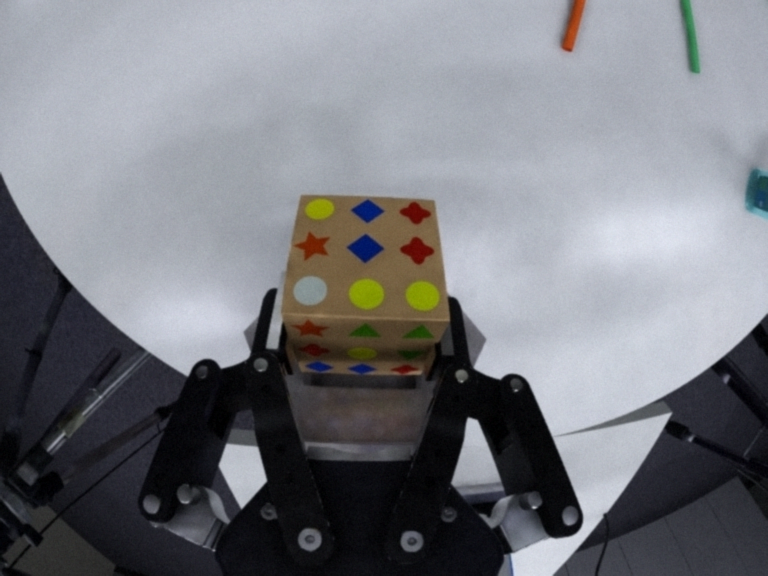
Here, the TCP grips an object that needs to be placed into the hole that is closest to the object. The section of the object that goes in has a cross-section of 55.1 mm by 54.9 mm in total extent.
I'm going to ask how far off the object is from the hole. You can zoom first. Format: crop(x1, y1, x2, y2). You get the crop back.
crop(240, 200, 490, 450)
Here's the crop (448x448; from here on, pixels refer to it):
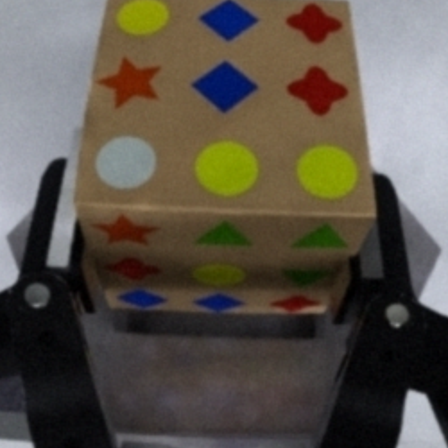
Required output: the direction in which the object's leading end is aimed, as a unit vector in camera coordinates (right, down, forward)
[-0.05, 0.53, 0.85]
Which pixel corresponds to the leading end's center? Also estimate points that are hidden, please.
(221, 216)
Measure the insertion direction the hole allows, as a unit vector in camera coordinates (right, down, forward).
[-0.05, 0.64, 0.77]
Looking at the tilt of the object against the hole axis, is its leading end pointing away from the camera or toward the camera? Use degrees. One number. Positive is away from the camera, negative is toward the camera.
8
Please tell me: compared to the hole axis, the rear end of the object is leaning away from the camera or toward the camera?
Toward
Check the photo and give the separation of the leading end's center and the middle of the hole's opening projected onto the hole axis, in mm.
13.3
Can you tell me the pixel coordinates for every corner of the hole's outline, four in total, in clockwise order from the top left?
(134, 164), (317, 169), (328, 339), (111, 332)
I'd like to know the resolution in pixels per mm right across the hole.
3.6
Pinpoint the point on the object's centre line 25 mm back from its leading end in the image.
(222, 167)
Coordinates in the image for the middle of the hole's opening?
(222, 245)
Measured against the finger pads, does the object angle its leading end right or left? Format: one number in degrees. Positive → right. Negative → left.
2
